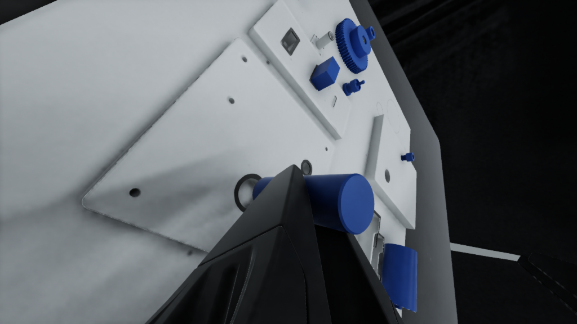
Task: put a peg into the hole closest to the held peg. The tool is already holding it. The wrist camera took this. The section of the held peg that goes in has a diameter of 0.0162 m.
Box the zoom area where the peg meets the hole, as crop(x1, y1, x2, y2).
crop(160, 100, 360, 300)
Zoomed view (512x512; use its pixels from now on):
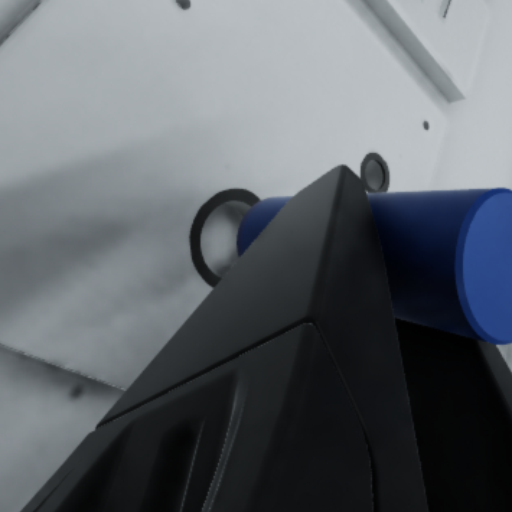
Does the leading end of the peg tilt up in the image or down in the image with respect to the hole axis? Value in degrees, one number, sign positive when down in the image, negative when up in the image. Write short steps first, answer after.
Leading end at (275, 239)
30 mm back along its center line: (382, 250)
If it were straight, that would be at (399, 238)
The difference has a component of 12.1 px down in the image
At about 7.25 px/mm, that's 12.1 / 7.25 = 1.7 mm
Its tail end leans asin(1.7 / 30) = 3° that way, so its leading end points up in the image
=> -3
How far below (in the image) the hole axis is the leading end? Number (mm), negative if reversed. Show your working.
Leading end at (275, 239), hole at (236, 240)
Gap along the axis ≈ 16.8 mm
Pushed straight in, it lands at (229, 239)
Its miss has a component of 0.1 px up in the image
Scale that way ≈ 4.68 px/mm
Offset = 0.1 / 4.68 = 0.0 mm
=> 0.0
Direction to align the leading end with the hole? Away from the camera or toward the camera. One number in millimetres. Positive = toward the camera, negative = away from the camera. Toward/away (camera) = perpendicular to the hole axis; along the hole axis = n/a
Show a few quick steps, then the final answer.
Leading end at (275, 239), hole at (236, 240)
Gap along the axis ≈ 16.8 mm
Pushed straight in, it lands at (229, 239)
Its miss has a component of 7.4 px toward the camera
Scale that way ≈ 4.04 px/mm
Offset = 7.4 / 4.04 = 1.8 mm
=> -1.8
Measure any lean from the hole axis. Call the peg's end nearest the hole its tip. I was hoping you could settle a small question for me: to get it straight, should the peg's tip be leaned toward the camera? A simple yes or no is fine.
Yes
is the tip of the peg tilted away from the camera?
yes
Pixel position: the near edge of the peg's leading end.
(235, 239)
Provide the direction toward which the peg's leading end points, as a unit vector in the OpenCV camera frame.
[-0.59, 0.09, 0.81]
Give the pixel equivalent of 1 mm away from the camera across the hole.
4.0
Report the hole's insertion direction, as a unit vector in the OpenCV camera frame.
[-0.67, 0.13, 0.73]
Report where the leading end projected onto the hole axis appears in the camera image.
(282, 239)
